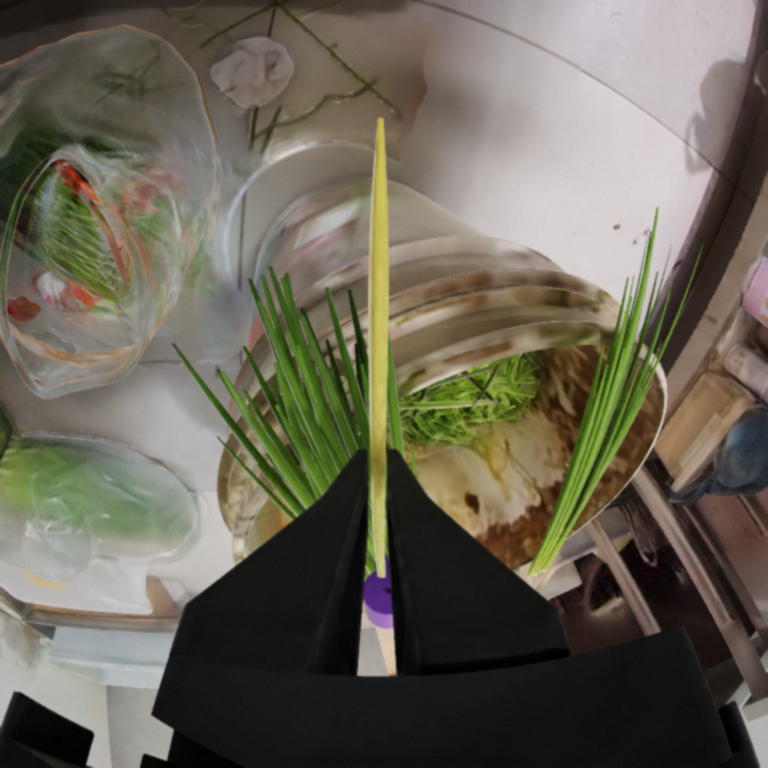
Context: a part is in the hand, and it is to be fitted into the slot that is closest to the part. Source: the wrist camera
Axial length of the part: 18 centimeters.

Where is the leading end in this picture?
[381, 577]

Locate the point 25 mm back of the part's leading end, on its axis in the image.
[381, 556]

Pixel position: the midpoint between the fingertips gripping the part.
[377, 464]

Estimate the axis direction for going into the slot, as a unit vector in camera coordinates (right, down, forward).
[0.00, 0.75, 0.66]

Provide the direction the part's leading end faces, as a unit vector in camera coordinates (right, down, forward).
[0.00, 0.76, 0.65]

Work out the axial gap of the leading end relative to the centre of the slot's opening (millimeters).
5.0

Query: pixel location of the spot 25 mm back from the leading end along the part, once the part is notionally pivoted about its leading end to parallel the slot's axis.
[381, 557]

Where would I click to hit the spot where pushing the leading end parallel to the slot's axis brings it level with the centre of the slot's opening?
[381, 581]

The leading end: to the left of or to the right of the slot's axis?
left

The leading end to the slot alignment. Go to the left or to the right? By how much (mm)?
3.0 mm right

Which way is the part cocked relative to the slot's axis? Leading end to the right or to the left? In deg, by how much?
1° left

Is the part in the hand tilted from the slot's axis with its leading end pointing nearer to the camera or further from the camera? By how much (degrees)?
1° nearer

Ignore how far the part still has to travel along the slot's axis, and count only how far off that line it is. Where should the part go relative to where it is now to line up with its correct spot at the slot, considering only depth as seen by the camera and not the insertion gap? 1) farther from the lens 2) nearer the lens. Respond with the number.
2

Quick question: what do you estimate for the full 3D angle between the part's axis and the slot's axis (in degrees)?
1
